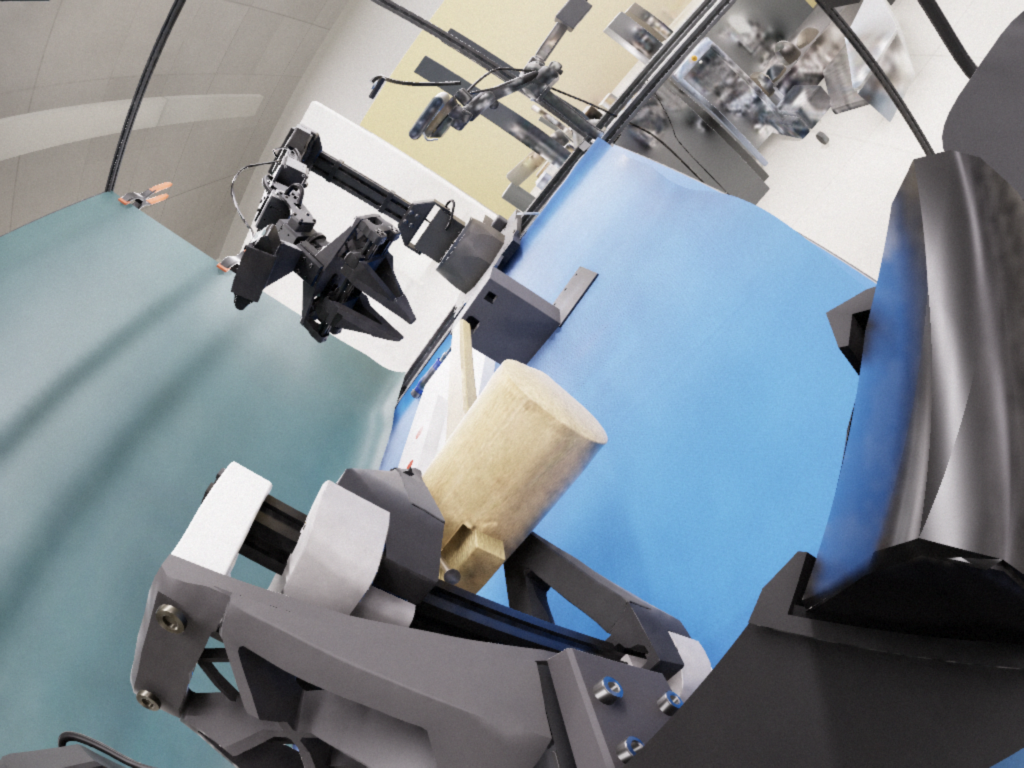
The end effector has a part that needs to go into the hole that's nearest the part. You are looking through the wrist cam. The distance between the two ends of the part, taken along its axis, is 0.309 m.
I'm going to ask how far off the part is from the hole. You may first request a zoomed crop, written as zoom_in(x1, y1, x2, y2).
zoom_in(390, 260, 520, 390)
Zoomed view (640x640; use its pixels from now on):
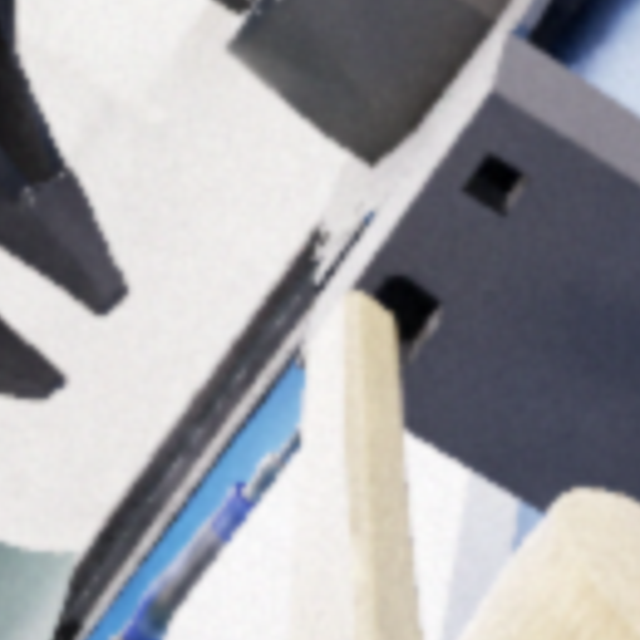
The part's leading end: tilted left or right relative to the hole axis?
Left
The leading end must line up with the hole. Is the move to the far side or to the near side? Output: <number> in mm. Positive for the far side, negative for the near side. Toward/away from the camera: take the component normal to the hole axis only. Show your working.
Leading end at (352, 339), hole at (397, 321)
Gap along the axis ≈ 25.8 mm
Pushed straight in, it lands at (371, 276)
Its miss has a component of 36.6 px to the near side
Scale that way ≈ 4.63 px/mm
Offset = 36.6 / 4.63 = 7.9 mm
=> 7.9
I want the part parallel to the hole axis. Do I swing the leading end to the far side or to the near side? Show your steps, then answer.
Leading end at (352, 339)
50 mm back along its center line: (353, 417)
If it were straight, that would be at (308, 481)
The difference has a component of 68.0 px to the near side
At about 5.27 px/mm, that's 68.0 / 5.27 = 12.9 mm
Its back end leans asin(12.9 / 50) = 15° that way, so its leading end points to the far side
=> Near side
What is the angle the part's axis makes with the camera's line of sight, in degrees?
15°
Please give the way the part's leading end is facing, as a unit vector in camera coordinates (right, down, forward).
[-0.10, -0.36, 0.93]
